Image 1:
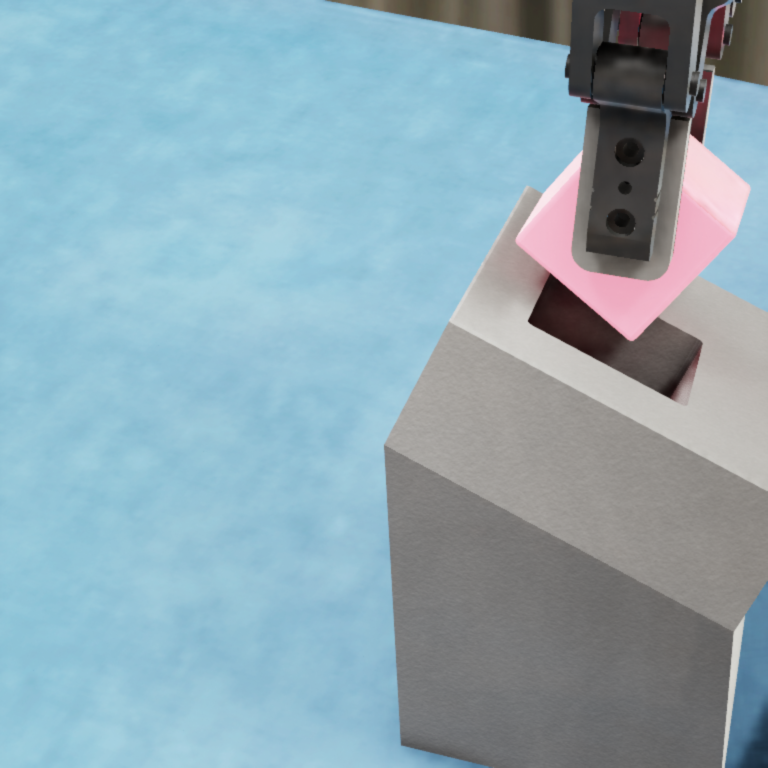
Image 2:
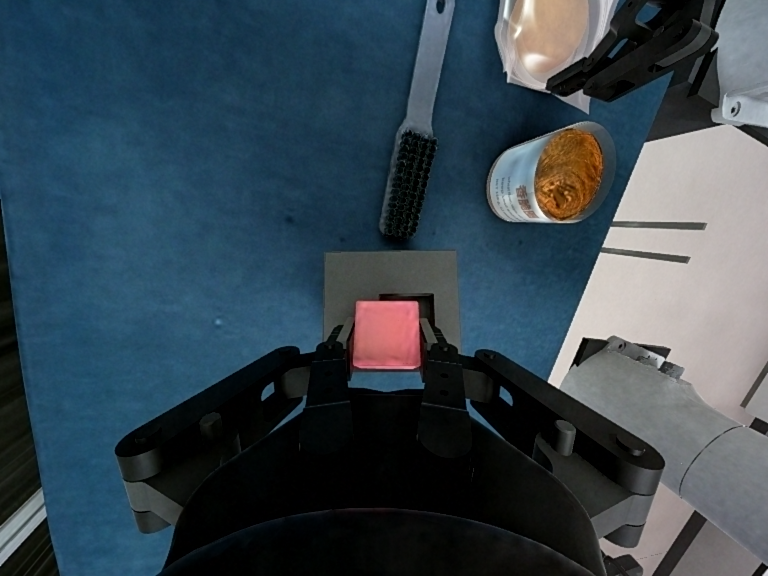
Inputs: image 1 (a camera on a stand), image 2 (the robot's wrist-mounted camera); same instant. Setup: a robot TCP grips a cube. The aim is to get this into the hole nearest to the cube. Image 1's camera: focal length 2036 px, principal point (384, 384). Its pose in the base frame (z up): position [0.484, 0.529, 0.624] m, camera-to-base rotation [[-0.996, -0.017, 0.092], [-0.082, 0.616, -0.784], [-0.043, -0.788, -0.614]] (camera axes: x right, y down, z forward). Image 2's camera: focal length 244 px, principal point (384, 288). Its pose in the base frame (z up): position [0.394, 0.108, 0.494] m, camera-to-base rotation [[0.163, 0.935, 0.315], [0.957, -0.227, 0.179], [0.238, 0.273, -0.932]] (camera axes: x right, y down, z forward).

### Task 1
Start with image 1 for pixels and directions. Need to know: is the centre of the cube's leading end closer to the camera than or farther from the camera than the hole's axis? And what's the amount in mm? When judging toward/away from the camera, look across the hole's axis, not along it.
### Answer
farther, 13.5 mm
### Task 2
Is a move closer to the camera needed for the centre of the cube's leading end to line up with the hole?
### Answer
yes
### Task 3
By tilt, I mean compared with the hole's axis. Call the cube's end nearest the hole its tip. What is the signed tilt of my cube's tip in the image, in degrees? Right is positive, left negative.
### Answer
-13°
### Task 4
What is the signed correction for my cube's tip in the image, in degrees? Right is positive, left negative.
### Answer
13°
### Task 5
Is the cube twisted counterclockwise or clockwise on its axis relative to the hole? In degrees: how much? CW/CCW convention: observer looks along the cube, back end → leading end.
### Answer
clockwise, 1°
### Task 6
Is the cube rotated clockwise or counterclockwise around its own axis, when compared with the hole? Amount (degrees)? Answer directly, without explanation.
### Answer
clockwise, 1°
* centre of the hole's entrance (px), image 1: (618, 332)
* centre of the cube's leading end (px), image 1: (585, 267)
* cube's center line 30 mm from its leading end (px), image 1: (669, 177)
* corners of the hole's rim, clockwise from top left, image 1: (555, 262), (703, 341), (686, 407), (526, 322)
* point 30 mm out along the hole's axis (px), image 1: (680, 224)
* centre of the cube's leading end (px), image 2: (386, 341)
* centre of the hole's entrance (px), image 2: (406, 321)
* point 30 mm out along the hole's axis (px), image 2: (410, 321)
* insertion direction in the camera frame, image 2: [0.03, 0.13, 0.99]
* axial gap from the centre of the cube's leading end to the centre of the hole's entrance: 4.8 mm
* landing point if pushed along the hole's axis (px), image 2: (386, 340)
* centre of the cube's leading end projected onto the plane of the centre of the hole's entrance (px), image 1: (575, 284)
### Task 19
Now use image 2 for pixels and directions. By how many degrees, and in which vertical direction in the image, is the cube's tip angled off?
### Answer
13° down
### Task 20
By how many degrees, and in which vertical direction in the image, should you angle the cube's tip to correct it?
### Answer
13° up
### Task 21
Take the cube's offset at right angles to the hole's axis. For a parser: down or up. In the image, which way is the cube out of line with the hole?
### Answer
down
